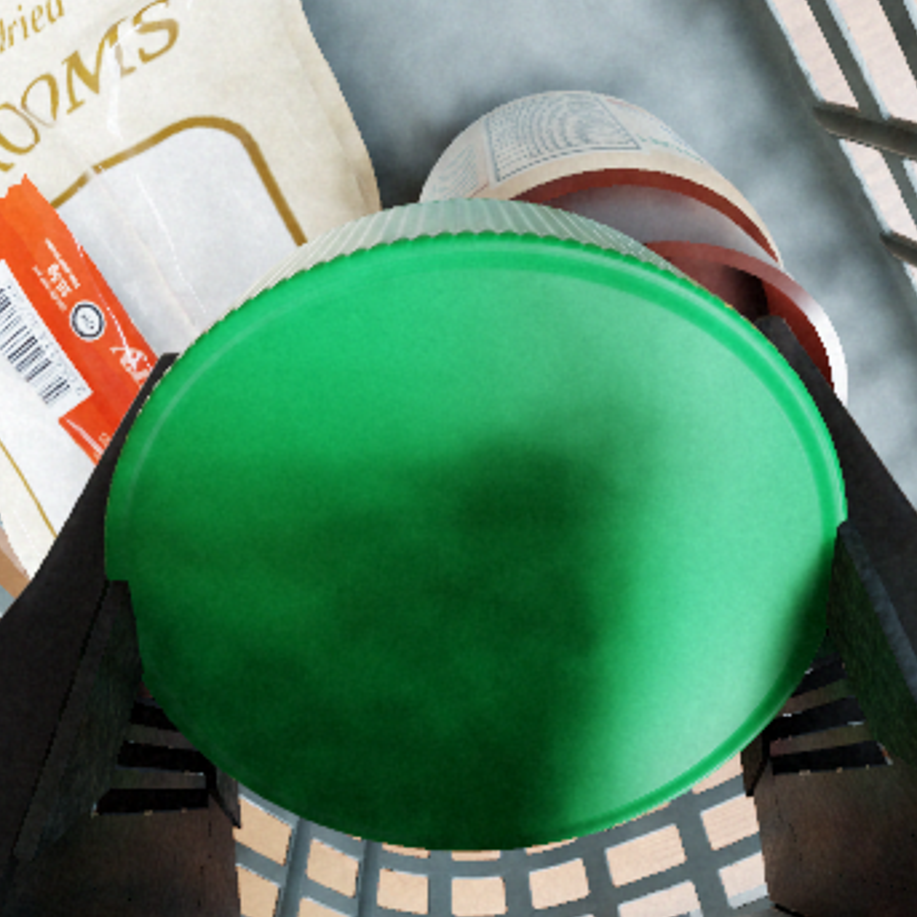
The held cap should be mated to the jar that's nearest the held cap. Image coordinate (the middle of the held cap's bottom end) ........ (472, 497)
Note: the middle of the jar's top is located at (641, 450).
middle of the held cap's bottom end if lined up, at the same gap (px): (663, 509)
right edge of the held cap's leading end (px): (759, 421)
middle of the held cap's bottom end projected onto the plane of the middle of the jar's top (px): (469, 436)
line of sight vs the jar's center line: 38°

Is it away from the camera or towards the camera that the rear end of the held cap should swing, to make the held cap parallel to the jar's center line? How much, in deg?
13° away

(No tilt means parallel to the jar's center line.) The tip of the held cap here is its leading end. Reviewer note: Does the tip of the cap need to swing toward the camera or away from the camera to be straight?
The tip needs to swing 13° toward the camera.

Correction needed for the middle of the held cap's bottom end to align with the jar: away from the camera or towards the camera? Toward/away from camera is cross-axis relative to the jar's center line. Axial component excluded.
away

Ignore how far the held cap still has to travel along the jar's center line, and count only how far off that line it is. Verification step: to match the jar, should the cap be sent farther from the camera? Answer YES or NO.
YES

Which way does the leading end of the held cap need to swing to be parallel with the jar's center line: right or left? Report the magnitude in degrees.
3° right

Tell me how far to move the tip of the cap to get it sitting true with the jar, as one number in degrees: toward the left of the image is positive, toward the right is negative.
-3°
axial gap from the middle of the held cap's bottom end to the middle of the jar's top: 12.3 mm
